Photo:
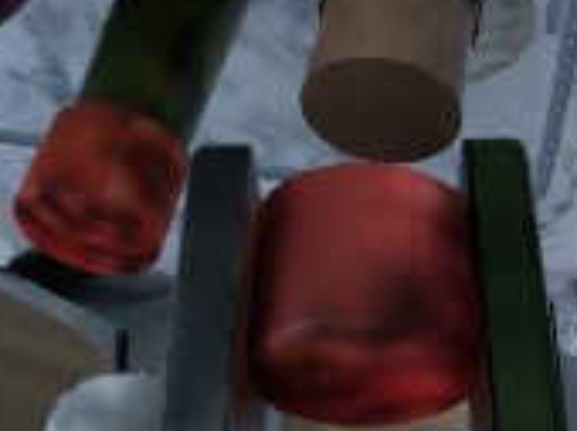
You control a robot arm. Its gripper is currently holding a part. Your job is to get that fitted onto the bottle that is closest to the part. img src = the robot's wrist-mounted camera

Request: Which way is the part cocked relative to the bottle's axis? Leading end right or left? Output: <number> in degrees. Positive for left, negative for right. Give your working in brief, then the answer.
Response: Leading end at (363,228)
20 mm back along its center line: (365,383)
If it were straight, that would be at (334,383)
The difference has a component of 29.7 px right
At about 9.48 px/mm, that's 29.7 / 9.48 = 3.1 mm
Its tail end leans asin(3.1 / 20) = 9° that way, so its leading end points left
Answer: 9

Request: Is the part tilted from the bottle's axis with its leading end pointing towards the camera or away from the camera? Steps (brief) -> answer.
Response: If it were straight, the part would be seen about 57° from end-on
It's seen about 55° from end-on
Its tail end leans 57 - 55 = 2° towards the camera, so its leading end points away from the camera
Answer: Away

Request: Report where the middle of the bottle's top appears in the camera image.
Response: (380,114)

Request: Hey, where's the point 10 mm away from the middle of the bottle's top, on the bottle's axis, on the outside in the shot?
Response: (368,176)

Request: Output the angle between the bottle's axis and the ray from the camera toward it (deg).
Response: 50 deg

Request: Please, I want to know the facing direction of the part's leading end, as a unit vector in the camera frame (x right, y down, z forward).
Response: [-0.04, -0.73, 0.69]

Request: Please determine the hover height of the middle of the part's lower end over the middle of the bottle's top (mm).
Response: 17.6 mm

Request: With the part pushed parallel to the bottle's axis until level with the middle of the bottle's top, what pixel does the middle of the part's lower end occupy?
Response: (384,115)

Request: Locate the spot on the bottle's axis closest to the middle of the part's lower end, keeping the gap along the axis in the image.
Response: (358,227)
